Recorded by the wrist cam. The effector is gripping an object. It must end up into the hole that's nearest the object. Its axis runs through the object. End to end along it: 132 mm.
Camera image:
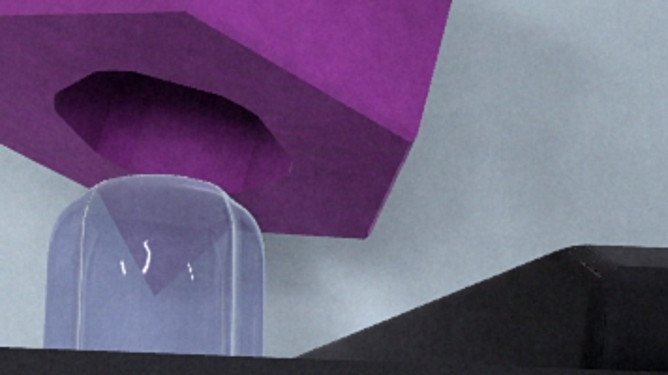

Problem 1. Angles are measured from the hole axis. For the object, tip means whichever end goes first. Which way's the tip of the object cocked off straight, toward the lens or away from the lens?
Away
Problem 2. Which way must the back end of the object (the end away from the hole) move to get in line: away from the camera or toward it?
Away from the camera
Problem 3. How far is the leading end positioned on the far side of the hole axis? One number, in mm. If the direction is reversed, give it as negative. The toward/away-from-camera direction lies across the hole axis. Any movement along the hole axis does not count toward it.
+6.4
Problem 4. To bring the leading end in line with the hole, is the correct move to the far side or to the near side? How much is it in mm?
Near side, 6.4 mm
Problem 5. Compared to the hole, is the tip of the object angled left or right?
Left.
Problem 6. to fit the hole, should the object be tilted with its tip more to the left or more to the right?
right
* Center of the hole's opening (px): (171, 135)
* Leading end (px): (157, 194)
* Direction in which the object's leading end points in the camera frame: [0.03, -0.94, 0.34]
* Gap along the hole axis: 3.0 mm
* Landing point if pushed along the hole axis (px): (166, 164)
